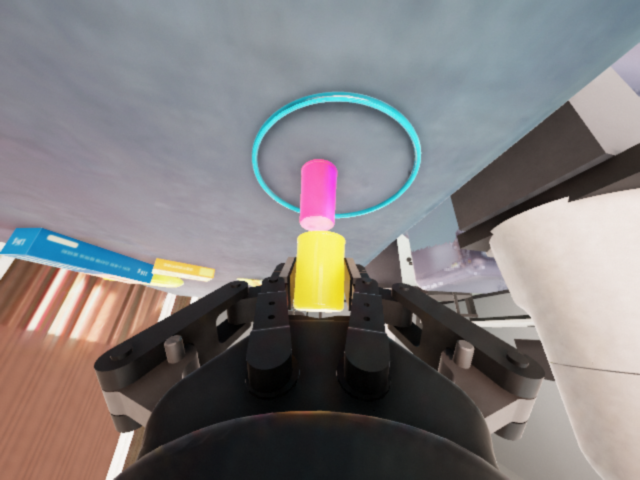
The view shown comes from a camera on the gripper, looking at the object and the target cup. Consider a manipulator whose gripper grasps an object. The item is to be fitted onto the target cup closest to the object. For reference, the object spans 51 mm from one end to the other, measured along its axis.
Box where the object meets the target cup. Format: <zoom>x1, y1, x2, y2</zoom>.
<zoom>240, 210, 390, 360</zoom>
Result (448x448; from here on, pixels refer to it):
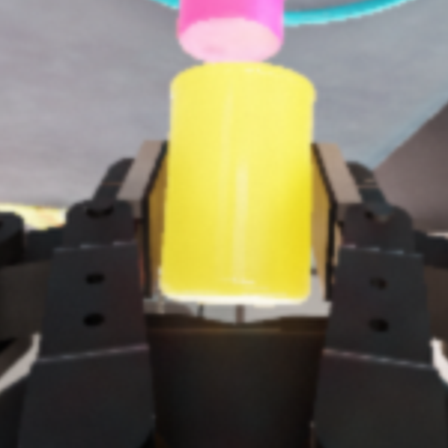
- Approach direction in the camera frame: [0.03, -0.91, 0.40]

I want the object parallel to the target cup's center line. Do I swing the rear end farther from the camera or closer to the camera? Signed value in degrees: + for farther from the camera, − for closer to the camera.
-1
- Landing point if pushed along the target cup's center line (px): (244, 43)
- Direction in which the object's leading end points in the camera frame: [0.04, -0.92, 0.39]
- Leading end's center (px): (242, 92)
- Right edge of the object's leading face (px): (313, 95)

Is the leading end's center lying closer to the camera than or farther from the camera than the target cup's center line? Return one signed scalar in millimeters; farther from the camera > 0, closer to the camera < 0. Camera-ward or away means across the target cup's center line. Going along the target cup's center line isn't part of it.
-1.3
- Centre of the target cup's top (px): (229, 45)
